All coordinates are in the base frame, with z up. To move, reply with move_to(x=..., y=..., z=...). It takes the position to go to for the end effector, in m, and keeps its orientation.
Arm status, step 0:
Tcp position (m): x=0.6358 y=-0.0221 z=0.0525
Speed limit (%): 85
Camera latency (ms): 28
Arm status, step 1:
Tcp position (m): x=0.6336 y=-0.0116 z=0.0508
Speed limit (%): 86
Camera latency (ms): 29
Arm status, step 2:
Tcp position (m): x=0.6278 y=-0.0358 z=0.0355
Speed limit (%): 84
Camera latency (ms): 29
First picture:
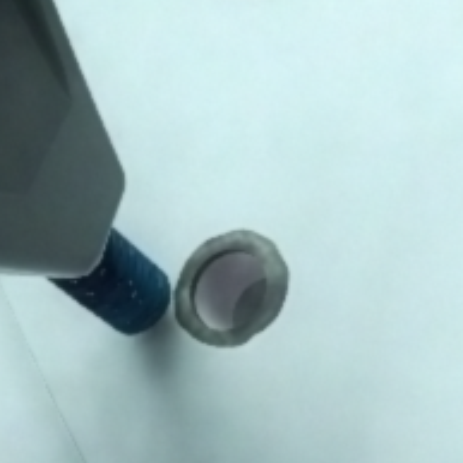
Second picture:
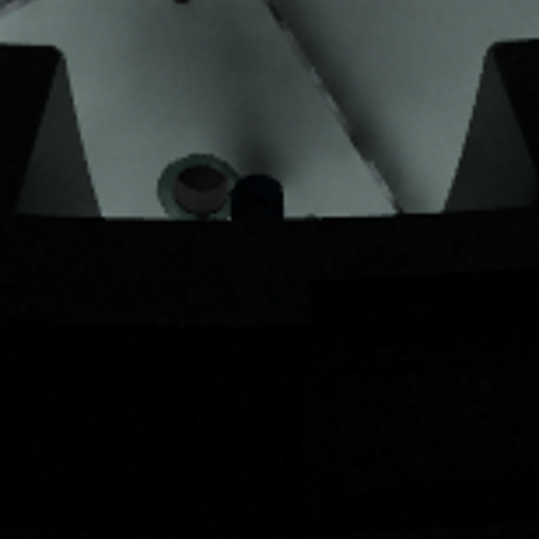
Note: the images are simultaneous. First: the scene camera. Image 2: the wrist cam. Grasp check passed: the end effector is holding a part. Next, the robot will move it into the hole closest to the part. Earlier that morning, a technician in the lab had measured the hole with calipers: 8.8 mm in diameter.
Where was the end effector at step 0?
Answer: x=0.6358 y=-0.0221 z=0.0525
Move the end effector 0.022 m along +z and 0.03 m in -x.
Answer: move_to(x=0.5978, y=-0.0358, z=0.0575)
